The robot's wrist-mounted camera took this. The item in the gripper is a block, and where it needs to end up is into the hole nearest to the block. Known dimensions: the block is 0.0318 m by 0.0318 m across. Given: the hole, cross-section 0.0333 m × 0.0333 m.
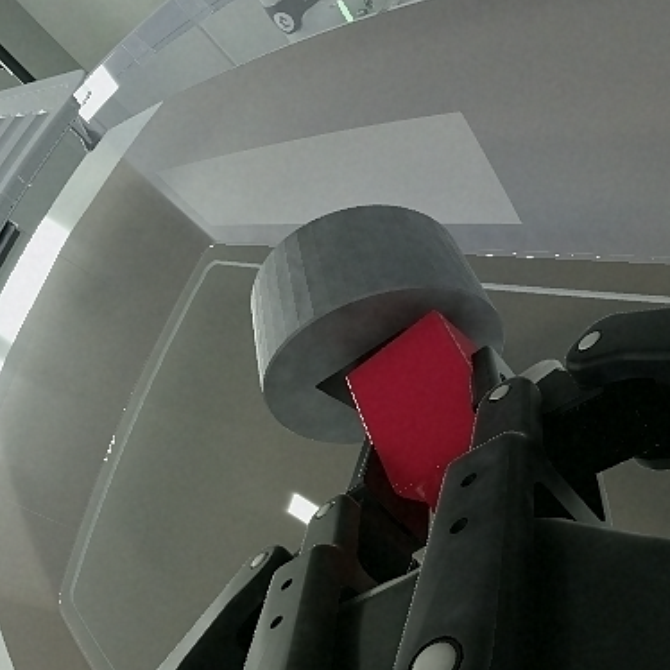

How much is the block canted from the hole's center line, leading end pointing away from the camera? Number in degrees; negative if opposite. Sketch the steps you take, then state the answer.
Leading end at x=418, y=364
30 mm back along its center line: x=462, y=449
If it were straight, that would be at x=454, y=452
The difference has a component of 0.4 px nearer to the camera
At about 1.51 px/mm, that's 0.4 / 1.51 = 0.3 mm
Its back end leans asin(0.3 / 30) = 1° that way, so its leading end points further from the camera
So: 1
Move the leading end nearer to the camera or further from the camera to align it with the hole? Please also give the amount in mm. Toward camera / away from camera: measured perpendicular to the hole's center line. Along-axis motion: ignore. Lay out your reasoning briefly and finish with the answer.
Leading end at x=418, y=364, hole at x=389, y=379
Gap along the axis ≈ 4.0 mm
Pushed straight in, it lands at x=413, y=354
Its miss has a component of 14.8 px nearer to the camera
Scale that way ≈ 1.88 px/mm
Offset = 14.8 / 1.88 = 7.9 mm
So: further, 7.9 mm
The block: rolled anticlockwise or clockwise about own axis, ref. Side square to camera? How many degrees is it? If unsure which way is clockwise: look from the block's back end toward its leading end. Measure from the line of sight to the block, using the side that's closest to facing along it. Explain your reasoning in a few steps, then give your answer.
Across its leading end, its midline runs from x=376, y=395 to x=461, y=332
Square to the camera, that would run from x=369, y=389 to x=466, y=340
So it's rolled about 17° anticlockwise
So: anticlockwise, 17 deg
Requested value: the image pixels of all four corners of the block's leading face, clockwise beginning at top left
x=343, y=377, x=434, y=308, x=484, y=352, x=405, y=410
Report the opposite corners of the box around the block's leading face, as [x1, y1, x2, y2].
[343, 308, 484, 410]
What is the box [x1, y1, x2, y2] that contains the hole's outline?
[313, 326, 458, 420]
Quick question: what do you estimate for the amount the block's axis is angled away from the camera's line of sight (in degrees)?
56 deg
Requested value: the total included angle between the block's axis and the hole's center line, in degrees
4 deg
